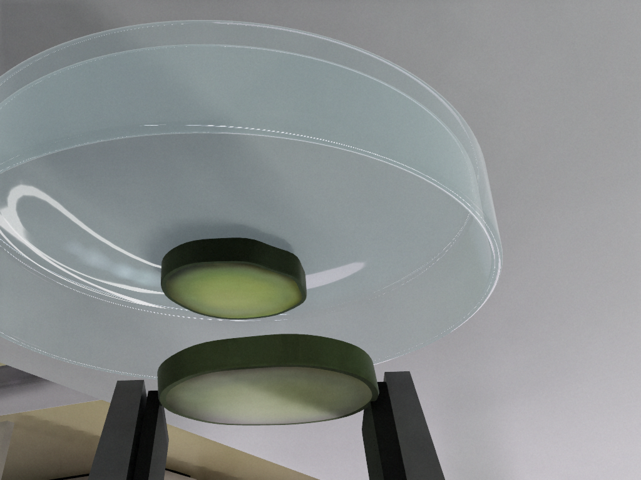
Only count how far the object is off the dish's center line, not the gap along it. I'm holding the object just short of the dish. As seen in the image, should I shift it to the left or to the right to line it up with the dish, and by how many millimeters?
To the left, 6.5 mm
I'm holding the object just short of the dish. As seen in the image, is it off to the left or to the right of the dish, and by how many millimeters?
To the right, 6.5 mm
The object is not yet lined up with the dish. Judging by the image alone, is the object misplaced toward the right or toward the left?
Toward the right
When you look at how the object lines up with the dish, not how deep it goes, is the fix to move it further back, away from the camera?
Yes
